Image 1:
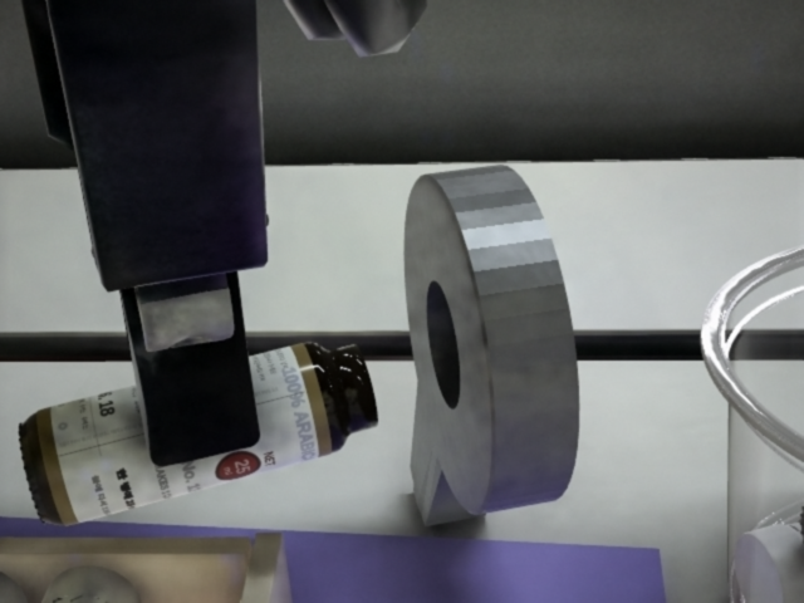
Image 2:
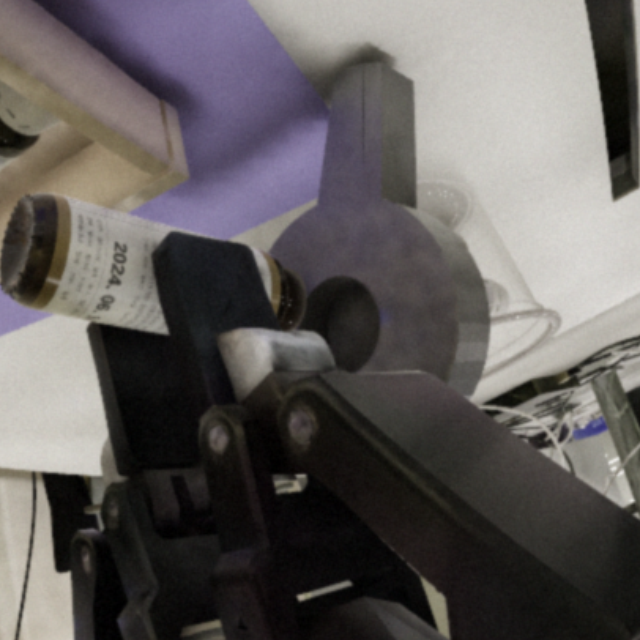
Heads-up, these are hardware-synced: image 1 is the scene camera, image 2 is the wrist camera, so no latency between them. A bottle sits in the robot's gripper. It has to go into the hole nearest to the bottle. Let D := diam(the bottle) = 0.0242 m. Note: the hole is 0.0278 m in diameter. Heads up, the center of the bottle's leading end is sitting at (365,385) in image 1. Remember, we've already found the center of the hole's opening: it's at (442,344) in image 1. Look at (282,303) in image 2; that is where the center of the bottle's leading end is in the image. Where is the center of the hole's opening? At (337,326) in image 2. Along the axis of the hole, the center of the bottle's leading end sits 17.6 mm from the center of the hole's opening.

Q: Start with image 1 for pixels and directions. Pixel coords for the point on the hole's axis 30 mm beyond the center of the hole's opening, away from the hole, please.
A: (304,366)
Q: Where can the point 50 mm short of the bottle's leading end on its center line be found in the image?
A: (131,446)
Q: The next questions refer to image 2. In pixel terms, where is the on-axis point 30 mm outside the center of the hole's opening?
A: (256,318)
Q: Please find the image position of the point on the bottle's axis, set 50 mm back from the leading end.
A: (103,266)
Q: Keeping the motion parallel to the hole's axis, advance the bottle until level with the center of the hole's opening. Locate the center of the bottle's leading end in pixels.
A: (327,308)
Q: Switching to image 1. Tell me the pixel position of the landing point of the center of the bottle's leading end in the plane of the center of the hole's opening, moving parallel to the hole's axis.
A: (445,372)
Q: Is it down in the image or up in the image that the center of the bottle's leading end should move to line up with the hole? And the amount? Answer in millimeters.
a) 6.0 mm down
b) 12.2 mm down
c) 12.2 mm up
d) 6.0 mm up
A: d
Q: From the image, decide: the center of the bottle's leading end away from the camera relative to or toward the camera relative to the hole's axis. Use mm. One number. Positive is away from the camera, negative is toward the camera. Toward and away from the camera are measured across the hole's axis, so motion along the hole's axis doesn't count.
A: 1.9
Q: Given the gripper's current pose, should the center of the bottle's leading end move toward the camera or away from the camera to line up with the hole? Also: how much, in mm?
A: Toward, 1.9 mm
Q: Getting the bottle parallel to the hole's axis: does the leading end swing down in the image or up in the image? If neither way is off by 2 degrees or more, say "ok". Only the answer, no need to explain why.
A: Down
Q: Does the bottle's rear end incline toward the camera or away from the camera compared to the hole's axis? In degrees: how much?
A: Toward, 1 degree
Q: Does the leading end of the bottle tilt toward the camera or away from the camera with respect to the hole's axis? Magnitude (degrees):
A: Away, 1 degree
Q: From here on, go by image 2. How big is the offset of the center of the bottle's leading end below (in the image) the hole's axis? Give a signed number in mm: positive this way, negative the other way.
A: -4.6
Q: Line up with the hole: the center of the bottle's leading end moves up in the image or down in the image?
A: Down
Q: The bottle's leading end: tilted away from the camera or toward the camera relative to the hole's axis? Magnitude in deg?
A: Toward, 5 degrees
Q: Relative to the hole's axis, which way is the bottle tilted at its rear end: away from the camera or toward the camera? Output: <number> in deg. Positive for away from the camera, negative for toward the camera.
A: 5
